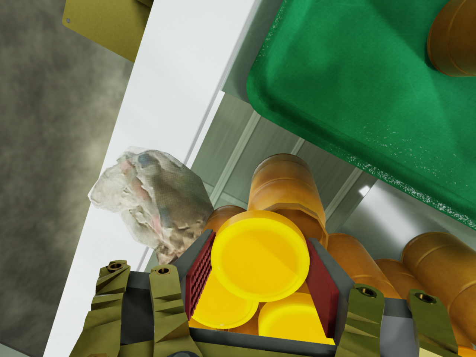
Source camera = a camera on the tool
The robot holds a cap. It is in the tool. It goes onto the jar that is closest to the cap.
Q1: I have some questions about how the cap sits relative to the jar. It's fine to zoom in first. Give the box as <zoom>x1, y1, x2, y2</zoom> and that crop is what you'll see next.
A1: <zoom>120, 80, 370, 330</zoom>
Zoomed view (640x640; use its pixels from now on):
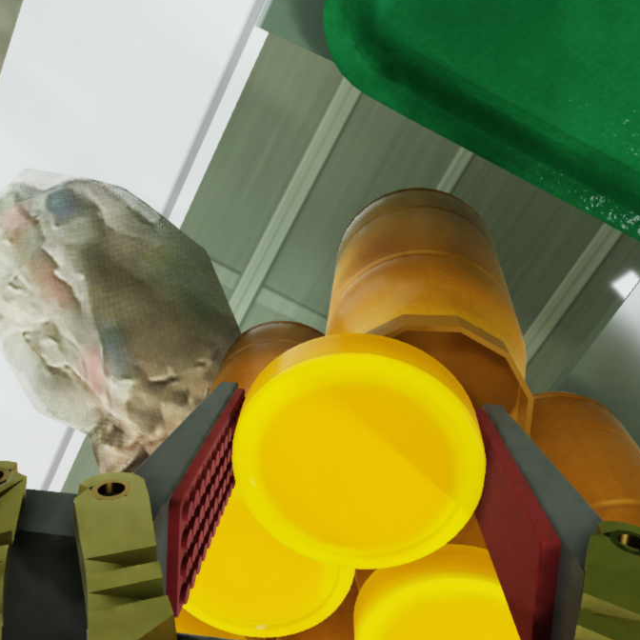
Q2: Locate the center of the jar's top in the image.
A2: [428, 418]
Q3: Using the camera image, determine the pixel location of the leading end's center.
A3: [356, 442]
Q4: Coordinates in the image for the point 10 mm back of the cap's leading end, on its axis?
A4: [355, 469]
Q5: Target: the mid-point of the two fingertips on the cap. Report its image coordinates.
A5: [355, 432]
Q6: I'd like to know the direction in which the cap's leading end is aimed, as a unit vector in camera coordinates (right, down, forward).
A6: [0.11, -0.30, 0.95]
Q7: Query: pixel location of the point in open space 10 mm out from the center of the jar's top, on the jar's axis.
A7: [433, 441]
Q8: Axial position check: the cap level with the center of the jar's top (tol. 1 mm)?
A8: No
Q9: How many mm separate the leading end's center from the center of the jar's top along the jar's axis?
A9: 7.8 mm
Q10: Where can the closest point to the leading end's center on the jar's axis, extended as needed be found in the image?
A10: [431, 436]
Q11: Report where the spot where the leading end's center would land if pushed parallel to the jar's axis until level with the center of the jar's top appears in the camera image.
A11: [356, 423]
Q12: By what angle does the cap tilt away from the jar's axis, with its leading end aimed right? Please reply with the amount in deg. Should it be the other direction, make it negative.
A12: +1
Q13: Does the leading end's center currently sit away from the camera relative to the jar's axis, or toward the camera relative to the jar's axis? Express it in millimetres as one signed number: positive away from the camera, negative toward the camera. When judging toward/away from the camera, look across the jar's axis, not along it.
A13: +0.5
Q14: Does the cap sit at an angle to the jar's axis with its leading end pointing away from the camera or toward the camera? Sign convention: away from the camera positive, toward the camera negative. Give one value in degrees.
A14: -1
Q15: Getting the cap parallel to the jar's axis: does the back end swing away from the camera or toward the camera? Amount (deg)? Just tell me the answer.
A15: Toward, 1°
